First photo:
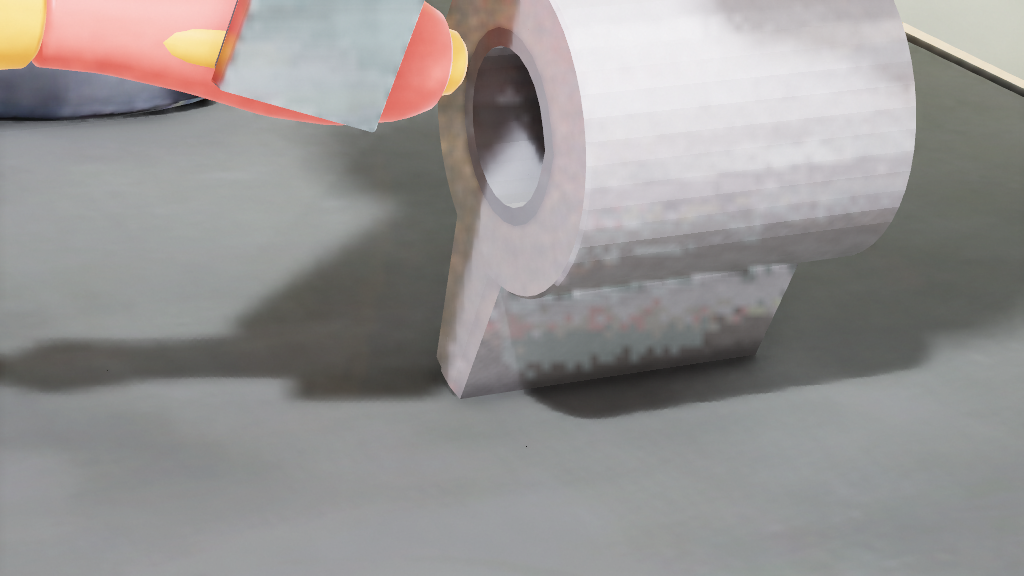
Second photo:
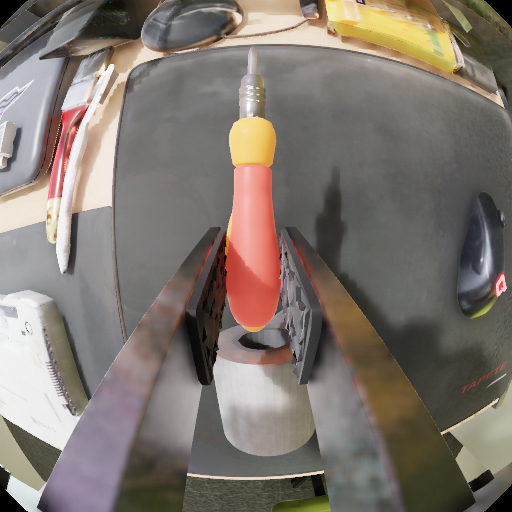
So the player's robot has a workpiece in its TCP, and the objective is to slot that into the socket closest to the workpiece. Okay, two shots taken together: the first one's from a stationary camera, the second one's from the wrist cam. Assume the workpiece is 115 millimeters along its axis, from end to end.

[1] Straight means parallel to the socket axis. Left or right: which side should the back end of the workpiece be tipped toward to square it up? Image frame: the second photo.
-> Left

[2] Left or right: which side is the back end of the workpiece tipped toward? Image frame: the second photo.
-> Right

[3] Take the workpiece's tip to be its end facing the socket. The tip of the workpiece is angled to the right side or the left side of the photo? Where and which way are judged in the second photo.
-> It is angled to the left side.

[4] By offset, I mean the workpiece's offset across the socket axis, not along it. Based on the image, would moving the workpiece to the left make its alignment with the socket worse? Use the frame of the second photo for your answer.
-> Yes

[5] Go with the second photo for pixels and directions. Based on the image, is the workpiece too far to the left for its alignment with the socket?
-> Yes

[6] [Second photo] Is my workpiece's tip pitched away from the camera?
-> Yes.

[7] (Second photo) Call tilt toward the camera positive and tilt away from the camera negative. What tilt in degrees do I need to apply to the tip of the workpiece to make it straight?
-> +10°

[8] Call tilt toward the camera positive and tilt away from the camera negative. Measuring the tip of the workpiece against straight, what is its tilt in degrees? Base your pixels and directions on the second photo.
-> -10°

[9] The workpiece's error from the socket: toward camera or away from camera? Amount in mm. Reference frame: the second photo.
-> Toward camera, 11.7 mm.

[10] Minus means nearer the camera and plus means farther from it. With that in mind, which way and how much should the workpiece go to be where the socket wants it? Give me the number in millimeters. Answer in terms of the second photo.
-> +11.7 mm

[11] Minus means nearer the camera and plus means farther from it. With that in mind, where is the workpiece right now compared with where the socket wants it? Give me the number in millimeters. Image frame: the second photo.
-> -11.7 mm
